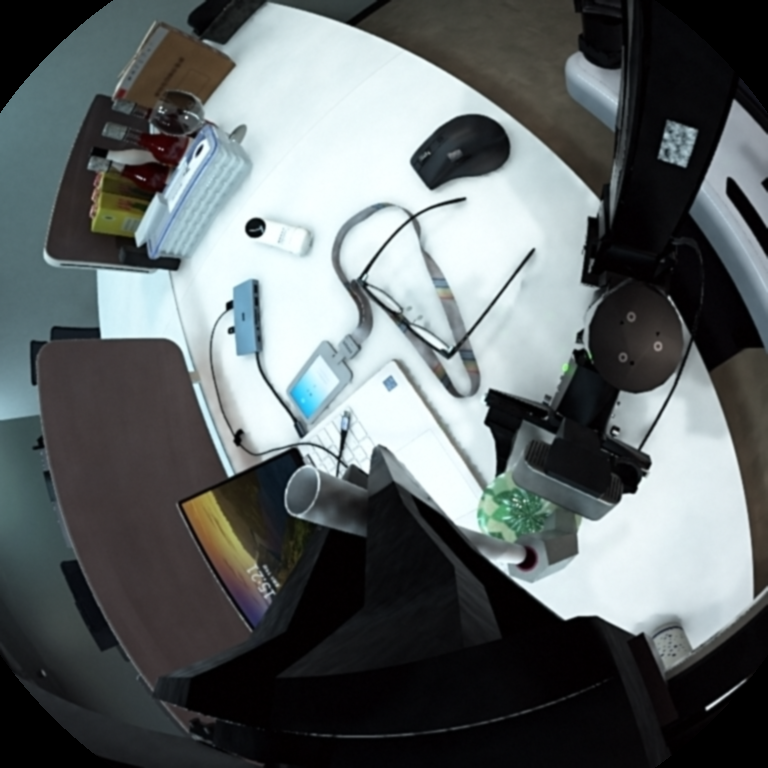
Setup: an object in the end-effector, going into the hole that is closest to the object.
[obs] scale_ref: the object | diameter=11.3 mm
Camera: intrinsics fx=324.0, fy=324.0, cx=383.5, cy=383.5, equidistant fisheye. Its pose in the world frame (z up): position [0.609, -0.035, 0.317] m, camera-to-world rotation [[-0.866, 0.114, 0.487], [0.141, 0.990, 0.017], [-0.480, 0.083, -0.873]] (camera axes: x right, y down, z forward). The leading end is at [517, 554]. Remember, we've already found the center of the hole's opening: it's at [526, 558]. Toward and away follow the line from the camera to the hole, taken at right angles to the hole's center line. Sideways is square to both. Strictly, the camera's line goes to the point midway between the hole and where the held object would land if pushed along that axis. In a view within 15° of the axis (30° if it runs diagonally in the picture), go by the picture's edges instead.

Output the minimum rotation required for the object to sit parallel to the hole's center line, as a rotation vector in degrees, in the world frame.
[-9, 8, 8]
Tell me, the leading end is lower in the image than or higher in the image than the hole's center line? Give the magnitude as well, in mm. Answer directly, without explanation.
Higher, 4 mm
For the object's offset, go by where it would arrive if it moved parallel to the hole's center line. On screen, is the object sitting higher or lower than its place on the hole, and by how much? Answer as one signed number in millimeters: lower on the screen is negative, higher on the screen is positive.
+4 mm
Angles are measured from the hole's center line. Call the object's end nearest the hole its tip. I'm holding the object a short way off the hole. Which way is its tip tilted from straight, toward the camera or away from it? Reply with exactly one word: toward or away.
away
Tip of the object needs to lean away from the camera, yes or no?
No
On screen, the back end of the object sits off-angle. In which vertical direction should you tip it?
Down
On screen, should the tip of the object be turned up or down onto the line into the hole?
up
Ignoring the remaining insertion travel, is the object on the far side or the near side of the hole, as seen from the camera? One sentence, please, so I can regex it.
It is on the far side.
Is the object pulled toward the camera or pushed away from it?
pushed
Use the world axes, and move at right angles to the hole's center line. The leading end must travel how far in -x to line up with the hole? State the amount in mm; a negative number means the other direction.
4
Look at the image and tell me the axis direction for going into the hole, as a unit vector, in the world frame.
[-0.36, 0.42, -0.83]
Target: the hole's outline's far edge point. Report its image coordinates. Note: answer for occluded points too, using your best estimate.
[516, 561]
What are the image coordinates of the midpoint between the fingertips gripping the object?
[379, 467]
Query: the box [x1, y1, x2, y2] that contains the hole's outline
[516, 548, 536, 569]
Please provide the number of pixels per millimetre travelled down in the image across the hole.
1.6
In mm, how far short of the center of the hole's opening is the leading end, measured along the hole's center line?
4 mm
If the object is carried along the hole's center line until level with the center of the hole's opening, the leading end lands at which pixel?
[520, 553]
